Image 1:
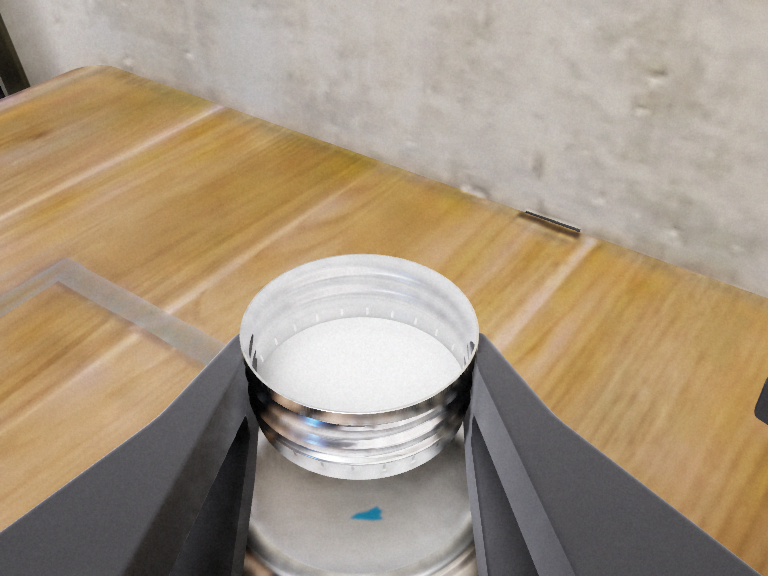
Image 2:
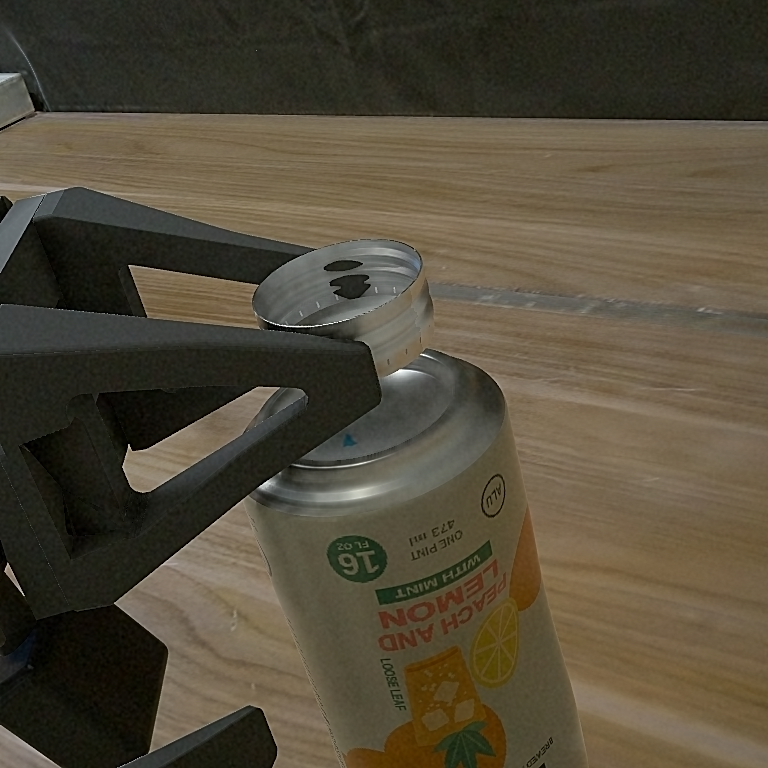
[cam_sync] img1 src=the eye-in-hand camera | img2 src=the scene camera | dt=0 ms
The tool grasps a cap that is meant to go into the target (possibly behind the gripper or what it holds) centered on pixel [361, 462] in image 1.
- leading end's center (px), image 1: (361, 396)
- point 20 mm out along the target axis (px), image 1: (357, 387)
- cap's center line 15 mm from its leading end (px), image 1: (359, 333)
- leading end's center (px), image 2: (355, 345)
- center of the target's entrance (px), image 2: (359, 401)
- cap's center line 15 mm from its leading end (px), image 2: (338, 288)
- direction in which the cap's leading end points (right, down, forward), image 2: [0.23, 0.83, 0.51]
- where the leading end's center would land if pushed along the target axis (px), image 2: (371, 400)
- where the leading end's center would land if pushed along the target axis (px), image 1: (364, 450)
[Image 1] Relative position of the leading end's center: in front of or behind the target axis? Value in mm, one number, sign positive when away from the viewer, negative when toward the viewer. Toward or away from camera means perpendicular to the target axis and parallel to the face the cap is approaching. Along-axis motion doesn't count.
2.7
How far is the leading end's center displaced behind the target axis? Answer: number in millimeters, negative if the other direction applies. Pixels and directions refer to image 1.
2.7
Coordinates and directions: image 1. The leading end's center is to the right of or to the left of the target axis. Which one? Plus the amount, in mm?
right, 0.6 mm
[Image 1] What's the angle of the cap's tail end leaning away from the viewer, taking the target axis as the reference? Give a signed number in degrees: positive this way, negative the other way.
0.2
